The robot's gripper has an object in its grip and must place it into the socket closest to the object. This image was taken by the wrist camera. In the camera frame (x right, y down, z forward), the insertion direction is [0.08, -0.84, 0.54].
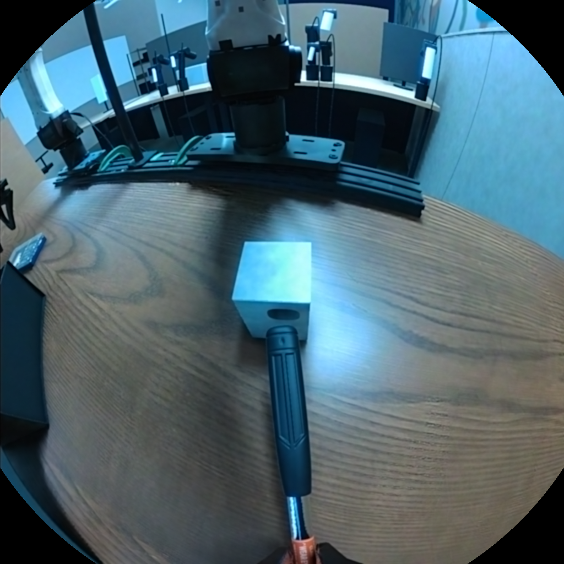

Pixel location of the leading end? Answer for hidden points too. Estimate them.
(281, 327)
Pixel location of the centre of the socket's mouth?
(283, 314)
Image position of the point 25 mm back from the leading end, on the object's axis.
(286, 376)
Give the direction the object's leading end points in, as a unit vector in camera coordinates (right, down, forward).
[-0.09, -0.83, 0.55]
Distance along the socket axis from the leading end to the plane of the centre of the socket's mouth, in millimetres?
12 mm
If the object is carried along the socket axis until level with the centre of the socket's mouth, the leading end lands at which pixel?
(283, 305)
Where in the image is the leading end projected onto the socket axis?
(281, 334)
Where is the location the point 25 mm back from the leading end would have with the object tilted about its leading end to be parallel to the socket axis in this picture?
(276, 376)
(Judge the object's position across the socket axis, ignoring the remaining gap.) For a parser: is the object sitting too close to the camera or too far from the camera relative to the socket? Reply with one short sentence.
It is too close to the camera.
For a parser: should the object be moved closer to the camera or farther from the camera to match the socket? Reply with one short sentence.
It should be moved farther from the camera.
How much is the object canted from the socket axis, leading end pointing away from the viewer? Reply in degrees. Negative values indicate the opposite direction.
1
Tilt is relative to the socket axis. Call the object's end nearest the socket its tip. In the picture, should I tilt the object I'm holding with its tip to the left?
No
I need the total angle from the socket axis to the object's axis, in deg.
10
